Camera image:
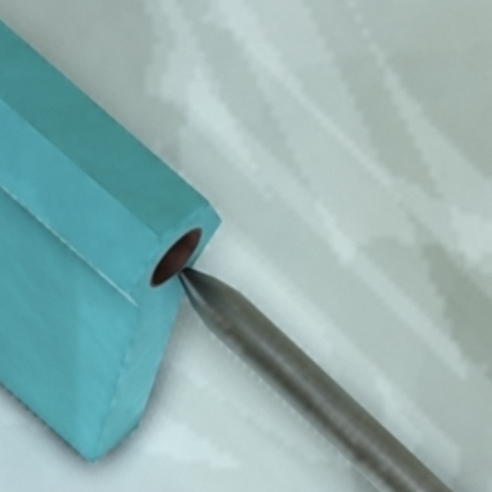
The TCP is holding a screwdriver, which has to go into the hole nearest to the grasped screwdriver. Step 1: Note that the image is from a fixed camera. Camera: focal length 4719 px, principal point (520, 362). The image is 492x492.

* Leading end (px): (181, 271)
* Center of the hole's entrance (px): (176, 257)
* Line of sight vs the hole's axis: 74 degrees
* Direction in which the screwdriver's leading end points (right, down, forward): [-0.73, -0.66, 0.15]

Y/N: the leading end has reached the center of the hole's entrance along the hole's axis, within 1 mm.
Yes
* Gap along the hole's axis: 0 mm
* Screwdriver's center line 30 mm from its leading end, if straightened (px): (357, 424)
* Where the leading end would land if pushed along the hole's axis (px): (180, 269)

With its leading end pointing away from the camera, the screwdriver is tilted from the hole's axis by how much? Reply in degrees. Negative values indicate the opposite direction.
-4

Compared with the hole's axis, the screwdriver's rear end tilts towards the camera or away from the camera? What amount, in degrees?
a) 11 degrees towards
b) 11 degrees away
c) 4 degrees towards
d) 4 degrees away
d

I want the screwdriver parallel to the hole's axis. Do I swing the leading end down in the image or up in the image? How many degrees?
Down, 1 degree

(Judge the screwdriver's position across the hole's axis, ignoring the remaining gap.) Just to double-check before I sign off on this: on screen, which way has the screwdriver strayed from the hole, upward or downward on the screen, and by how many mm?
Downward, 1 mm

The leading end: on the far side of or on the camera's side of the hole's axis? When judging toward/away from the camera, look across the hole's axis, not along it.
Far side

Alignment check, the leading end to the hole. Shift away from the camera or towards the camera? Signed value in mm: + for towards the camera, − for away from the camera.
5
